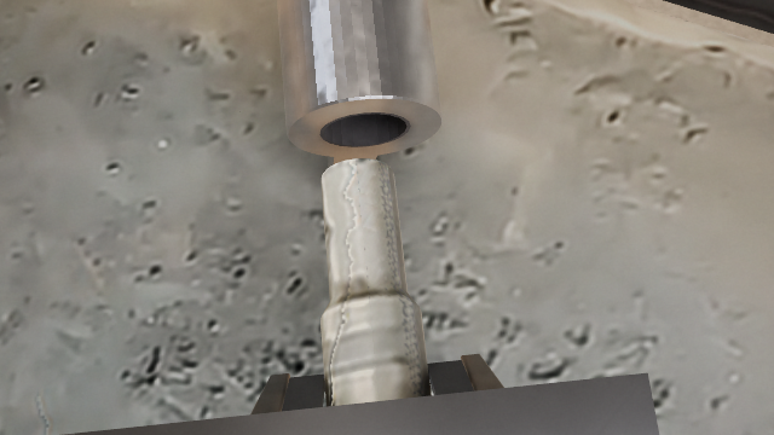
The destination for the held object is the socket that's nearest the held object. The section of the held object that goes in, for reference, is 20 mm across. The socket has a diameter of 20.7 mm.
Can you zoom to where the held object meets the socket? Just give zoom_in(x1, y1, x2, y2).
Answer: zoom_in(120, 20, 500, 400)
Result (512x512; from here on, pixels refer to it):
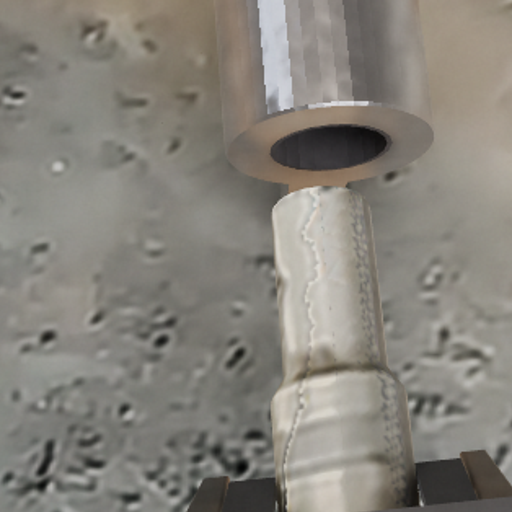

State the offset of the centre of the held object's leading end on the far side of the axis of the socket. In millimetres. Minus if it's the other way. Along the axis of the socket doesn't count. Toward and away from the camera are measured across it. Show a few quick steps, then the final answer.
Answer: Leading end at (320, 207), socket at (331, 148)
Gap along the axis ≈ 11.3 mm
Pushed straight in, it lands at (314, 150)
Its miss has a component of 0.1 px closer to the camera
Scale that way ≈ 2.01 px/mm
Offset = 0.1 / 2.01 = 0.0 mm
So: 0.0

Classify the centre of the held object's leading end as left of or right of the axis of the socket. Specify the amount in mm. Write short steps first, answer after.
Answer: Leading end at (320, 207), socket at (331, 148)
Gap along the axis ≈ 11.3 mm
Pushed straight in, it lands at (314, 150)
Its miss has a component of 16.5 px left
Scale that way ≈ 5.41 px/mm
Offset = 16.5 / 5.41 = 3.0 mm
So: Left, 3.0 mm

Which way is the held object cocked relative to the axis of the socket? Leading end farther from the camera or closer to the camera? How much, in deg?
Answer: Farther, 8°
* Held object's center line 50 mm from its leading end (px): (347, 480)
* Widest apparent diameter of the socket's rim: 112 px
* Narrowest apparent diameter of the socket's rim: 41 px
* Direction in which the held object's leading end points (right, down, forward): [-0.10, -0.91, 0.39]
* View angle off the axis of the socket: 68°
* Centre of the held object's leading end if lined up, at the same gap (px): (337, 206)
